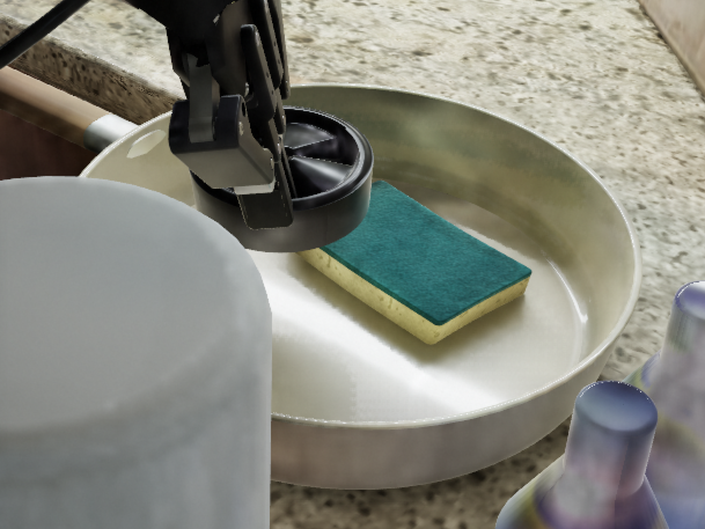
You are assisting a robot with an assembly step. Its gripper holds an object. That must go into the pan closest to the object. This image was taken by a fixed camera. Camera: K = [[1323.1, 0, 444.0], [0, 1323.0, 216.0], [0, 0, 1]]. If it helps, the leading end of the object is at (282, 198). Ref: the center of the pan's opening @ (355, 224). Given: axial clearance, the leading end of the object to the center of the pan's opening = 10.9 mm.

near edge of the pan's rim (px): (353, 421)
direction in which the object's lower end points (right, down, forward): [-0.06, 0.81, 0.59]
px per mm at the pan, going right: 2.0
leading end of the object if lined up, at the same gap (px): (356, 206)
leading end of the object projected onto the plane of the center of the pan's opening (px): (282, 216)
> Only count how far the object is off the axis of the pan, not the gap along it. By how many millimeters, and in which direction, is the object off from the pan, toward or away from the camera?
3.6 mm away from the camera
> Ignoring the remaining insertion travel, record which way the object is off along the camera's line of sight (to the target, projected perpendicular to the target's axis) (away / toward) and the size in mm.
Away, 3.6 mm
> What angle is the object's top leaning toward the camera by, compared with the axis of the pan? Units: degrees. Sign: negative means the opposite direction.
1
